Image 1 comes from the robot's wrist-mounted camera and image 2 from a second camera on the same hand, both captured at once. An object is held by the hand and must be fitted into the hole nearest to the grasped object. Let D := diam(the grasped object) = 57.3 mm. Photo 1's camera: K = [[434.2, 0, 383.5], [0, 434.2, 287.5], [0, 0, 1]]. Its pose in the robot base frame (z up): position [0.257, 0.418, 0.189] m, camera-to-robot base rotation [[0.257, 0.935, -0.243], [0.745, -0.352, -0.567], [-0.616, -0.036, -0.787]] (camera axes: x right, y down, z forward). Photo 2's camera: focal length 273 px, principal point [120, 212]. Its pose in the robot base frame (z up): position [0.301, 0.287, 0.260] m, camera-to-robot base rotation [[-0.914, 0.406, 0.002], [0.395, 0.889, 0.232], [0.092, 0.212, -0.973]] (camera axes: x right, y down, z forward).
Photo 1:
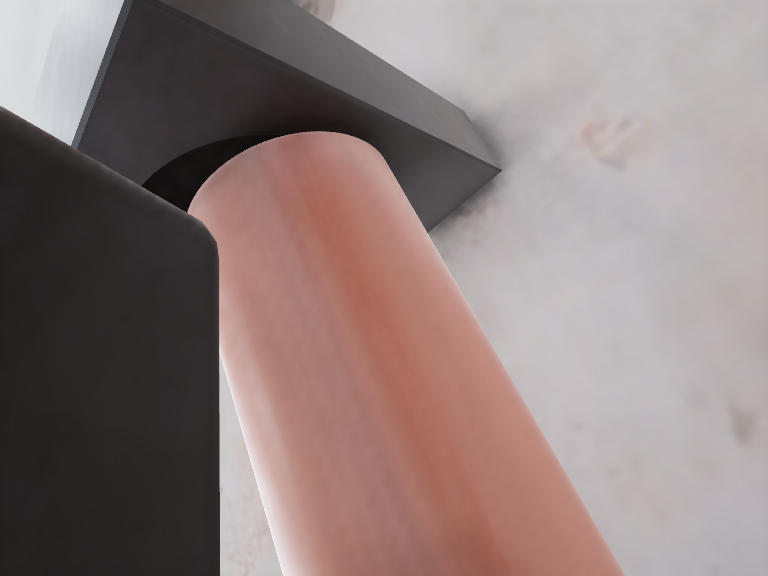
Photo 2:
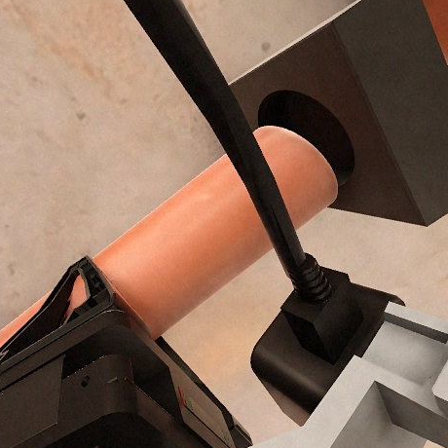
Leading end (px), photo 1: [296, 214]
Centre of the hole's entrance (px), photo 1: [248, 216]
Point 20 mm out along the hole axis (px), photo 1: [269, 275]
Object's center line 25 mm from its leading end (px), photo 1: [327, 288]
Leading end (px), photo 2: [289, 167]
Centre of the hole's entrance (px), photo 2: [298, 141]
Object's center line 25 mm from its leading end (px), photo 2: [254, 194]
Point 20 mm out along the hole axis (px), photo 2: [267, 162]
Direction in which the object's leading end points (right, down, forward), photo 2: [0.79, -0.62, -0.02]
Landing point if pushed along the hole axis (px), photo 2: [300, 159]
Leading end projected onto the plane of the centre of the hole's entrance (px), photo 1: [287, 194]
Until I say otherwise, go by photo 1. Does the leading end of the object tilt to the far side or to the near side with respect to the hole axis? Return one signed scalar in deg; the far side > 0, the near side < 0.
+4
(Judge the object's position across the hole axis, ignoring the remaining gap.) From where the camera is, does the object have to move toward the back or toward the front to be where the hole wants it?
back
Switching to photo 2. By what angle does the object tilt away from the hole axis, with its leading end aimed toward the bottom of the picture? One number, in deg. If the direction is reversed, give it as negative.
-4
